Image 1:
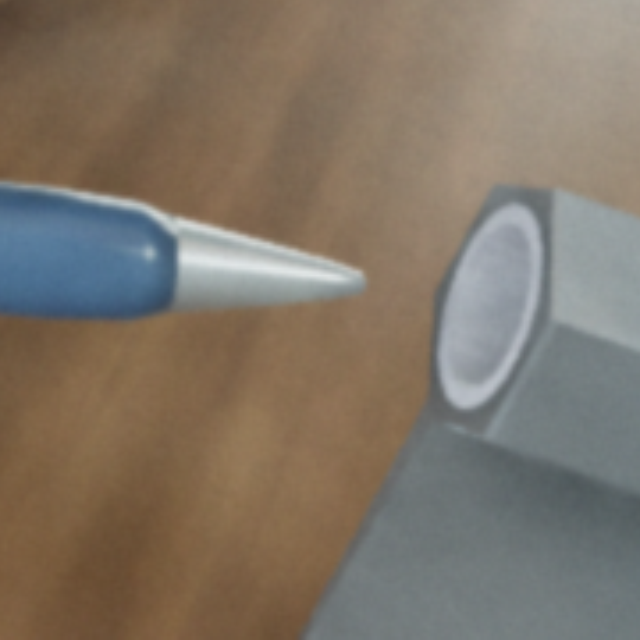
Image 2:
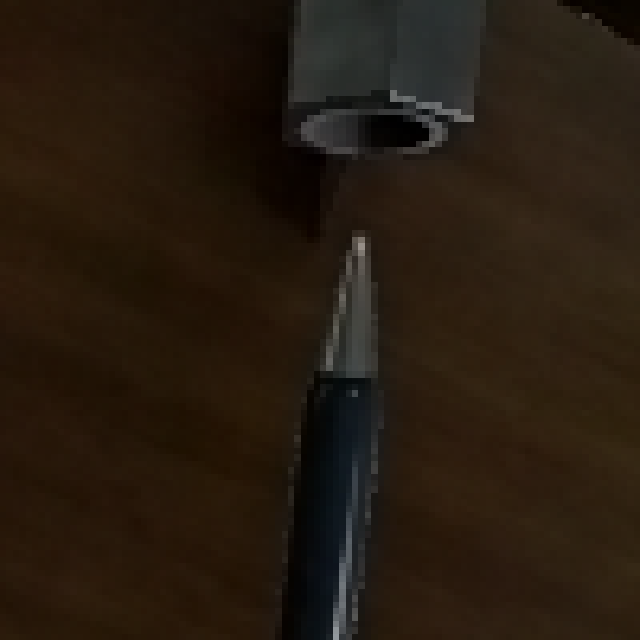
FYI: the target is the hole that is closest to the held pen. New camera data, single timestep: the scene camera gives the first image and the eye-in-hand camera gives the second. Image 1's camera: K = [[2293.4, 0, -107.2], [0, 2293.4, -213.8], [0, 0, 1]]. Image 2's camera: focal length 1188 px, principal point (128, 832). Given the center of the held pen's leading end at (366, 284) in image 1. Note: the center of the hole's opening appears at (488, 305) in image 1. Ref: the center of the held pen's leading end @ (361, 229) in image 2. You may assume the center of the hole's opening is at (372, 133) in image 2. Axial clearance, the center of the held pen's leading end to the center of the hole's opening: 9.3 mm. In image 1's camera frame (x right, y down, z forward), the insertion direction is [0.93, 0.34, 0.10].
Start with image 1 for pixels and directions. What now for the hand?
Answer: Tilt the held pen's back end 14 deg up in the image and 5 deg toward the camera, pivoting on its leading end. Shift the held pen 1.6 mm up in the image. Then guide it straight in.
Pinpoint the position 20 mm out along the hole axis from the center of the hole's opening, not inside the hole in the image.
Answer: (245, 219)
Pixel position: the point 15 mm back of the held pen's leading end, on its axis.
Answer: (169, 264)
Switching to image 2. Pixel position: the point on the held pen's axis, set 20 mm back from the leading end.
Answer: (340, 415)
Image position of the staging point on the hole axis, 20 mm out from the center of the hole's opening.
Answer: (350, 328)
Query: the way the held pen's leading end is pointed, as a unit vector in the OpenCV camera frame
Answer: [0.03, -0.88, -0.48]
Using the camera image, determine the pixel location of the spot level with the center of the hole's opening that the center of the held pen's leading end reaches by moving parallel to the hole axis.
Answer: (371, 138)
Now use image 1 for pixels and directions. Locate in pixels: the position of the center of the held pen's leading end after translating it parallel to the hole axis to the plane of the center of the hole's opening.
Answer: (479, 323)
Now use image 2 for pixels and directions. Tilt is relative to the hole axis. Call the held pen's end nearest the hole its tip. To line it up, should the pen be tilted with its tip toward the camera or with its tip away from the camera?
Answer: Tilt it 14° with its tip away from the camera.
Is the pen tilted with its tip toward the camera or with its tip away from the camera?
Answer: It's tilted 14° with its tip toward the camera.
